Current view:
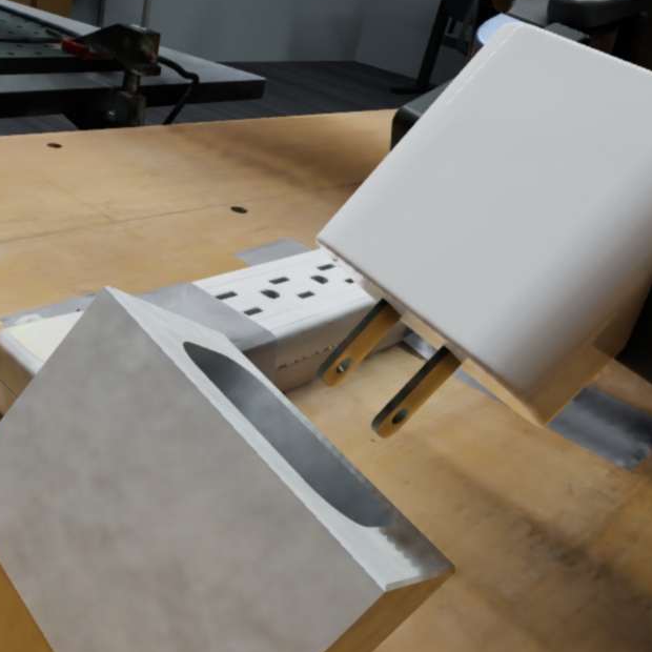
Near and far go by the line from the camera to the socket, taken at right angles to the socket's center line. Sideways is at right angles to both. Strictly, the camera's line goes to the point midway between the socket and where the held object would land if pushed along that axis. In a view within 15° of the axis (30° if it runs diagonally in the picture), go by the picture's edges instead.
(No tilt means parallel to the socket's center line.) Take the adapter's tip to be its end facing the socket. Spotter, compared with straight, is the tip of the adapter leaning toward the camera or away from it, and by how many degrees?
Toward the camera, 4°
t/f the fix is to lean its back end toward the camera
true
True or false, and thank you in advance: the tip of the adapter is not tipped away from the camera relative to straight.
True
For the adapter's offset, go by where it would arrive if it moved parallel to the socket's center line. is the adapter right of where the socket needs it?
yes
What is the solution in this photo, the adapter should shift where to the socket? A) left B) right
A
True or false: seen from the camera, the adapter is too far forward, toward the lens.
True
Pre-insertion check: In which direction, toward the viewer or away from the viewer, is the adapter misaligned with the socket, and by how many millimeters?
Toward the viewer, 3.2 mm
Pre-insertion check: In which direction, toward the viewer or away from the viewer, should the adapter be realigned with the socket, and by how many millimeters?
Away from the viewer, 3.2 mm
